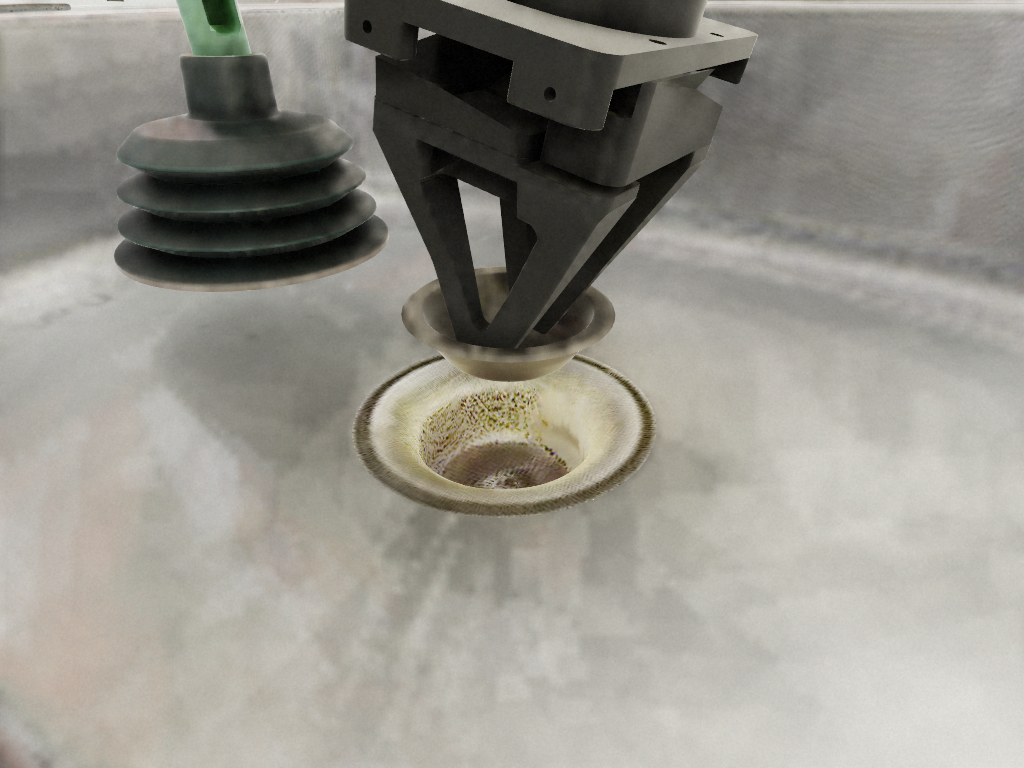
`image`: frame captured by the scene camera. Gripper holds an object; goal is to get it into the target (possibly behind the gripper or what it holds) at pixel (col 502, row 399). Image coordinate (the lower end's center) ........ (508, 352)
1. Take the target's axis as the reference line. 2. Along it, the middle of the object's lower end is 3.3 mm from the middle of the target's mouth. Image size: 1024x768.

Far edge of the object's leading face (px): (507, 324)
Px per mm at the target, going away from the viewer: 1.7
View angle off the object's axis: 60 deg
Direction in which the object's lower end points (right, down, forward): [-0.01, 0.84, 0.54]
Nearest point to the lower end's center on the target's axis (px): (502, 390)
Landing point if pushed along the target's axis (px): (508, 361)

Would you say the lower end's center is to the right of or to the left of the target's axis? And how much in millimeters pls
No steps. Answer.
Right, 2.2 mm

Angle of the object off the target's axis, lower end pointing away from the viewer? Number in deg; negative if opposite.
1

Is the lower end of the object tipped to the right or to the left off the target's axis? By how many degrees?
Left, 1 deg

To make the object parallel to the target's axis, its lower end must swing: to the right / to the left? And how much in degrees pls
Right, 1 deg

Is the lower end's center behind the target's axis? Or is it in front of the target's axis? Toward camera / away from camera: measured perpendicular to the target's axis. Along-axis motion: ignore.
Behind
